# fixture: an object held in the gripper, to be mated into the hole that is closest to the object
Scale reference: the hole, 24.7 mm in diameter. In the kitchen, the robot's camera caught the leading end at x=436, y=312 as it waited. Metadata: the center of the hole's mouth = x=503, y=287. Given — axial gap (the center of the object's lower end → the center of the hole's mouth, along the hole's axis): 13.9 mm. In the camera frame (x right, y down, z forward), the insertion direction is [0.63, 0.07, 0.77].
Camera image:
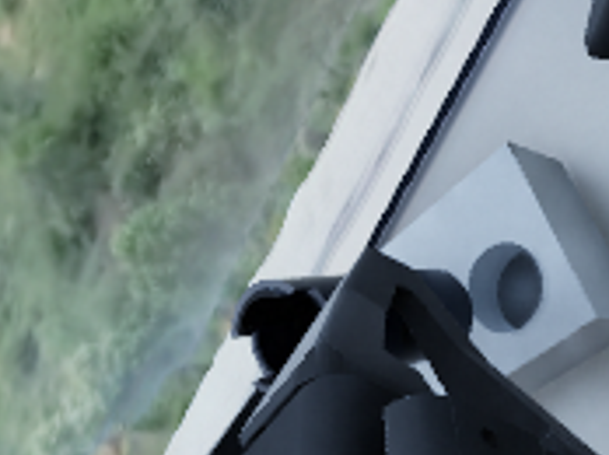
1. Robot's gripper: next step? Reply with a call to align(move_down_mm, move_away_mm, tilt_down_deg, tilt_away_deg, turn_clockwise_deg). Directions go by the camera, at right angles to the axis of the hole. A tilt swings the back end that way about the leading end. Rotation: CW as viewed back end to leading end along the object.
align(-8.5, -11.1, -7, 7, 0)
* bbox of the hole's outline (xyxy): [467, 242, 542, 333]
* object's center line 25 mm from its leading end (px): x=379, y=321
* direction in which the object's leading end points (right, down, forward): [0.54, -0.06, 0.84]
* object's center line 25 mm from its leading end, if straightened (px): x=370, y=308
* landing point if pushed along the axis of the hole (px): x=467, y=315
